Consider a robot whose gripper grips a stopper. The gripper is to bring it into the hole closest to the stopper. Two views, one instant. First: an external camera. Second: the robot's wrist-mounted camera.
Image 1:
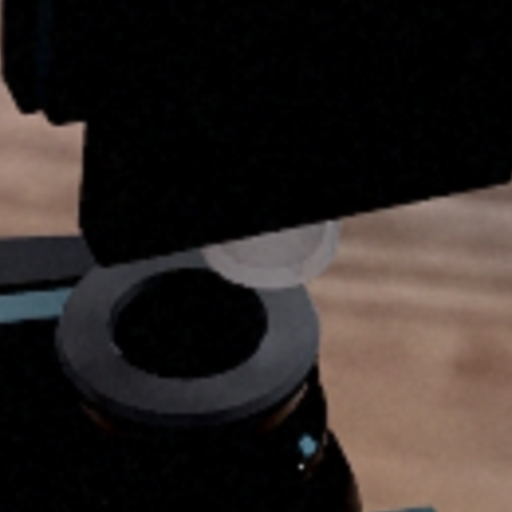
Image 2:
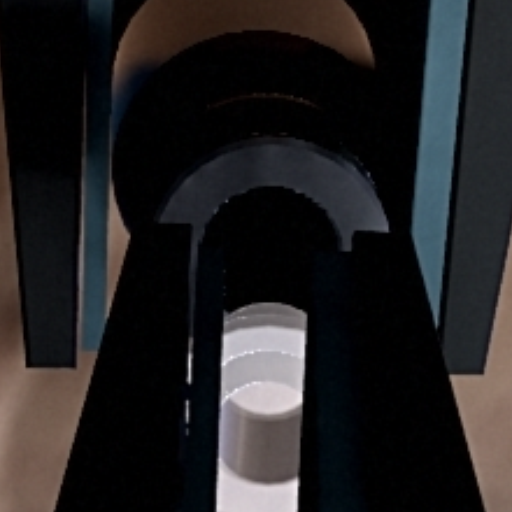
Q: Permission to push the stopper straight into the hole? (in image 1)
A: Not yet. Tilt the stopper's back end 2° left and 3° away from the camera, pivoting on its leading end. Shift the stopper 6.0 mm left and 2.0 mm toward the camera. Then guide it straight in.
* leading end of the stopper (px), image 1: (268, 240)
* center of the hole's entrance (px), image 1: (188, 323)
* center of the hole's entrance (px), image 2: (270, 255)
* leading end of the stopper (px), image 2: (268, 361)
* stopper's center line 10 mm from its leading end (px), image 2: (268, 419)
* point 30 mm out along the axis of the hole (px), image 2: (293, 419)
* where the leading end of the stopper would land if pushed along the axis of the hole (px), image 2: (264, 330)
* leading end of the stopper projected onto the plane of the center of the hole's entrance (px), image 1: (270, 301)
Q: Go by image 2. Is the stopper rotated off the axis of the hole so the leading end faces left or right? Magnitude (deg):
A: right, 3°
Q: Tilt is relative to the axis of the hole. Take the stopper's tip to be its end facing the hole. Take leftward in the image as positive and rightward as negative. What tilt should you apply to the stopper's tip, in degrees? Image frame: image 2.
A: 3°
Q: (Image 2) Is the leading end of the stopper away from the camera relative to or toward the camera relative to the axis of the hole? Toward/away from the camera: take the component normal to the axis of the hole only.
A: away
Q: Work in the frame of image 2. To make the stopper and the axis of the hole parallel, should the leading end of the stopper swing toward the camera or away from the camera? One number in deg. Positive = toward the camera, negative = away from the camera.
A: -1
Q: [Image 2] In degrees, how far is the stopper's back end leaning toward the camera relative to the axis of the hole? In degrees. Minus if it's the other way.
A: -1
